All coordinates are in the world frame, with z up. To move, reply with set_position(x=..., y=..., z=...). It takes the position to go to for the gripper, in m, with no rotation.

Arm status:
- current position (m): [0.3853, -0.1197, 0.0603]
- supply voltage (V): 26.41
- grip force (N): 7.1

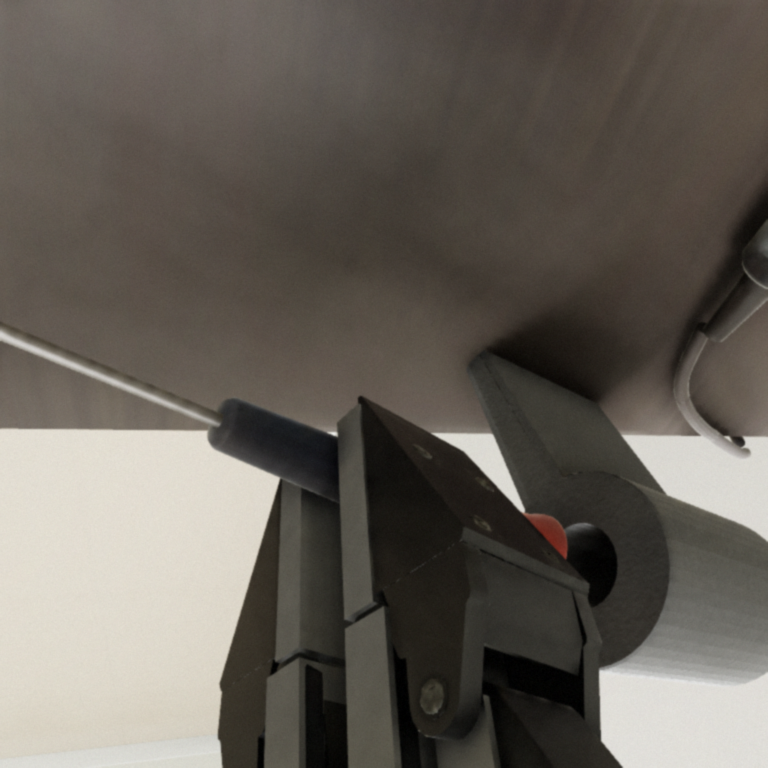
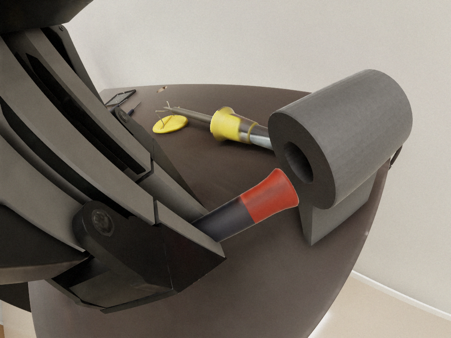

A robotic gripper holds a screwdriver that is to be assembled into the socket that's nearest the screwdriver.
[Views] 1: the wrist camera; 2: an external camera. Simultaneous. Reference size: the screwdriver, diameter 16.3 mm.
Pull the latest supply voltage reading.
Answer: 26.41 V
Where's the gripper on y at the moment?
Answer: -0.1197
